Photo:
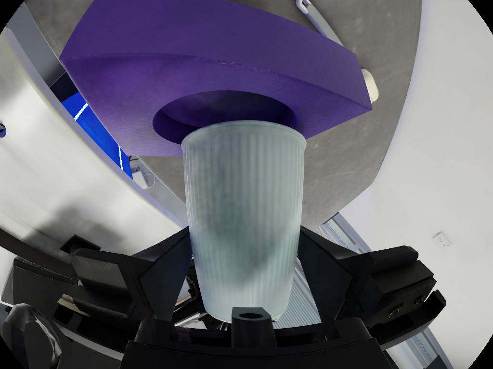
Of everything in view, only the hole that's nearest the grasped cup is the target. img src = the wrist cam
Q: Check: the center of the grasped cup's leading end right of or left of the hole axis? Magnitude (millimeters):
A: 12 mm right
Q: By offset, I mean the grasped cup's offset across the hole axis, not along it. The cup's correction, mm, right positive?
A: -12 mm
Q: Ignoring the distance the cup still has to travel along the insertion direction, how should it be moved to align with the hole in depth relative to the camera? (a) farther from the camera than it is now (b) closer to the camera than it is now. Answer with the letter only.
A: b
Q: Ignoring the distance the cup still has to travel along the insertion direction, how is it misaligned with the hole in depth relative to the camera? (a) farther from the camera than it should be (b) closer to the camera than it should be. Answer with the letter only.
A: a
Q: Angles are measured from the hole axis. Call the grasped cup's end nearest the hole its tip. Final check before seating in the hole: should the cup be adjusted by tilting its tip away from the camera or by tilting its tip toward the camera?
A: It should be adjusted by tilting its tip 3° toward the camera.
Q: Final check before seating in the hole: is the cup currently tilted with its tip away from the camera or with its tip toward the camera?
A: It is tilted with its tip 3° away from the camera.
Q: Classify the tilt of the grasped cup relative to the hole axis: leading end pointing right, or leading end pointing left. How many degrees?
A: 1° right
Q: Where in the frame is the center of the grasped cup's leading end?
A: [243, 147]
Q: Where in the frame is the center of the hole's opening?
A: [224, 129]
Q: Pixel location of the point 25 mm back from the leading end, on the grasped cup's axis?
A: [243, 184]
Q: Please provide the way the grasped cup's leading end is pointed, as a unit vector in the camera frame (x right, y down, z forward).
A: [-0.02, -0.99, 0.15]
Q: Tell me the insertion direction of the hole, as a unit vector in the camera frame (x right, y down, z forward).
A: [-0.03, -1.00, 0.10]
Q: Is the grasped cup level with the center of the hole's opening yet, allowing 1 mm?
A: no
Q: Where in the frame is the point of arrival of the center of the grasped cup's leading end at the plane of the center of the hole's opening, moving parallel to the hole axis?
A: [242, 135]
